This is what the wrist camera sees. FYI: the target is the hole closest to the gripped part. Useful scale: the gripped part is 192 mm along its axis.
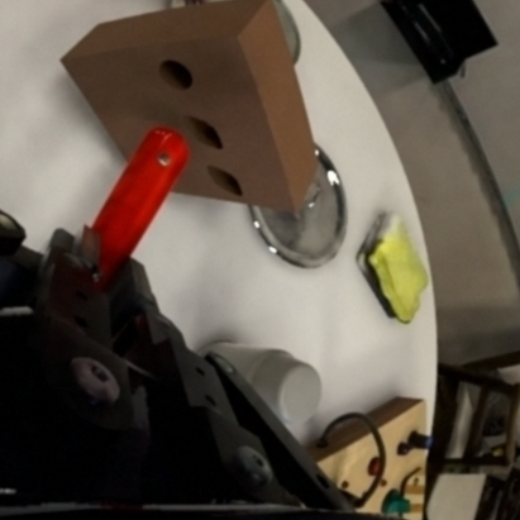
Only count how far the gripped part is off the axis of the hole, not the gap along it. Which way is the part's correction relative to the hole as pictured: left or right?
Right

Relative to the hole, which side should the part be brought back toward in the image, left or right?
Right

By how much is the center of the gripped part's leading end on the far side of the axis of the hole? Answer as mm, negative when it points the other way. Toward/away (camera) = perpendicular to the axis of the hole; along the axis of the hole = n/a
-1.5

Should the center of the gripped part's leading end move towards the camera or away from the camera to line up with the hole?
away

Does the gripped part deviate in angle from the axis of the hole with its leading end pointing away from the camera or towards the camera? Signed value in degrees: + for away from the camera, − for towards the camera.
-1

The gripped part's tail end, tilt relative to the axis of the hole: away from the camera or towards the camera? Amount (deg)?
1° away

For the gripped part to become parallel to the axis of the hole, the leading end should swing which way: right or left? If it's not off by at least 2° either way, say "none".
right

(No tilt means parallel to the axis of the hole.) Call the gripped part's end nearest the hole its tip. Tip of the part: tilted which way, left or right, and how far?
4° to the left

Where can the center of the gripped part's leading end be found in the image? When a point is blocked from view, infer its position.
(175, 133)

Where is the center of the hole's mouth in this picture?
(203, 132)

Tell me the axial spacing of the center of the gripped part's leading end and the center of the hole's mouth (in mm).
9.7

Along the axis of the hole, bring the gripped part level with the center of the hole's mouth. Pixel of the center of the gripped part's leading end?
(187, 118)
